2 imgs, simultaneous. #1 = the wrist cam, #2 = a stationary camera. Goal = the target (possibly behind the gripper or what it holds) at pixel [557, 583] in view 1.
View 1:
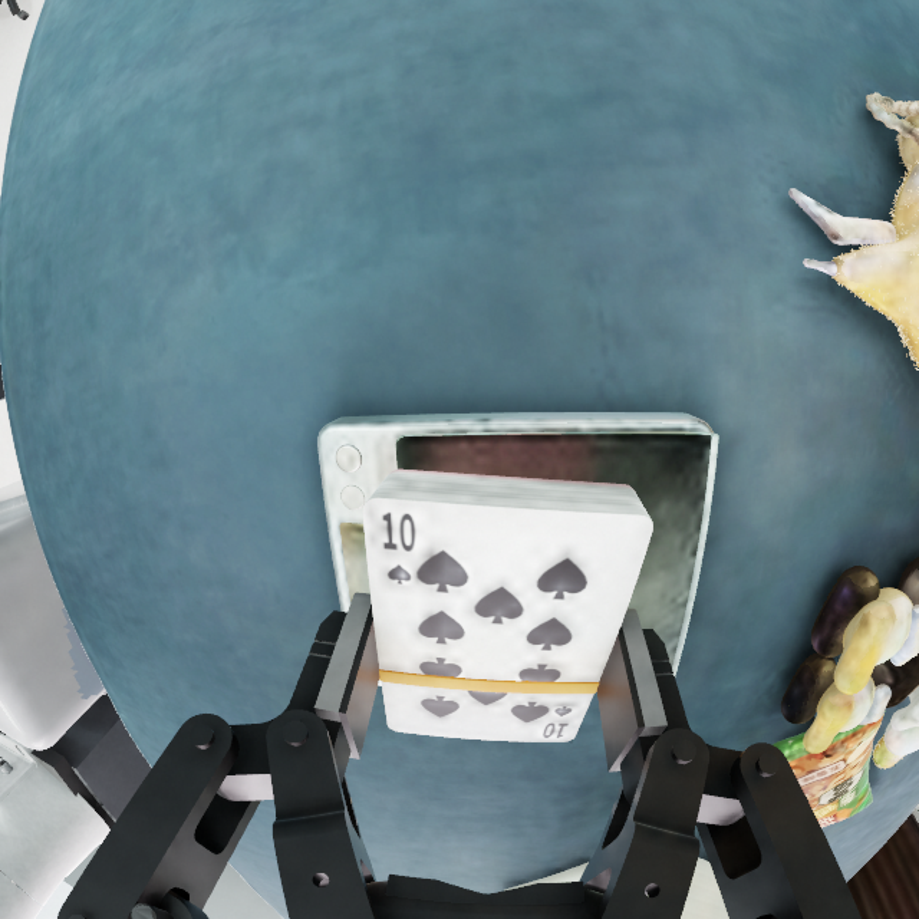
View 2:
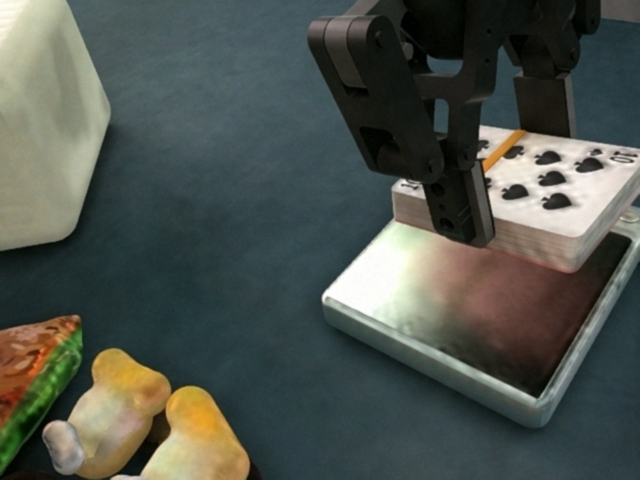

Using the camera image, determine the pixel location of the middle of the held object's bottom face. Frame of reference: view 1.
[497, 614]
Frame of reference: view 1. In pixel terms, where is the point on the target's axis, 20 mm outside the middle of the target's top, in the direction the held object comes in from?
[564, 618]
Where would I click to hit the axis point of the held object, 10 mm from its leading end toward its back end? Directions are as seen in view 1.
[497, 641]
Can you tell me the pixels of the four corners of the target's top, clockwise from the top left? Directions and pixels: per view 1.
[394, 437], [718, 435], [672, 683], [417, 689]
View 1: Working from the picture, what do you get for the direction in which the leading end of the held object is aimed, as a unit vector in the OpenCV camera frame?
[0.08, -0.44, 0.89]
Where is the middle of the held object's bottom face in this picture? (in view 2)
[510, 204]
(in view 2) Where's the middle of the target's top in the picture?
[478, 268]
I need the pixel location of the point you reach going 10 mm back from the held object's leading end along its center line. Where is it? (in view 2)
[507, 185]
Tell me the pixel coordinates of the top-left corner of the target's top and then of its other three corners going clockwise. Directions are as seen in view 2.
[438, 173], [633, 238], [535, 404], [322, 297]
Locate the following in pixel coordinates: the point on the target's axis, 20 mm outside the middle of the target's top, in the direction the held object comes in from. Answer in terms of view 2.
[479, 234]
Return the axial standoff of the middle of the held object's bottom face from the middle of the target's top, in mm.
23.9
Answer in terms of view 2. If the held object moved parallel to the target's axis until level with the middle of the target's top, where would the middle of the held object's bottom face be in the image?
[507, 245]
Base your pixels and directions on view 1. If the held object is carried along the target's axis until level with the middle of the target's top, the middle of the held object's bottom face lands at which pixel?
[498, 572]
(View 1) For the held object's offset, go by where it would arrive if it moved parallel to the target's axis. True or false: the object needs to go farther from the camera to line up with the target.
True
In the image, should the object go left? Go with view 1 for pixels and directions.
No
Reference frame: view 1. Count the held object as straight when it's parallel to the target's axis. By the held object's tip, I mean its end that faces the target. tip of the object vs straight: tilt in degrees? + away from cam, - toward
-11°
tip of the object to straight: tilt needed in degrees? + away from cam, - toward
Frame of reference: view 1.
+11°
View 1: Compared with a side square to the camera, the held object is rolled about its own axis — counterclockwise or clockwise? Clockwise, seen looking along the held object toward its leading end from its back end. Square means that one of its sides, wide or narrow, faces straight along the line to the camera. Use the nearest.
clockwise
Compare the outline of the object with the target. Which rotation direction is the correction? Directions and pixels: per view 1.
Counterclockwise
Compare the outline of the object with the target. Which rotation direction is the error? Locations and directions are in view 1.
Clockwise
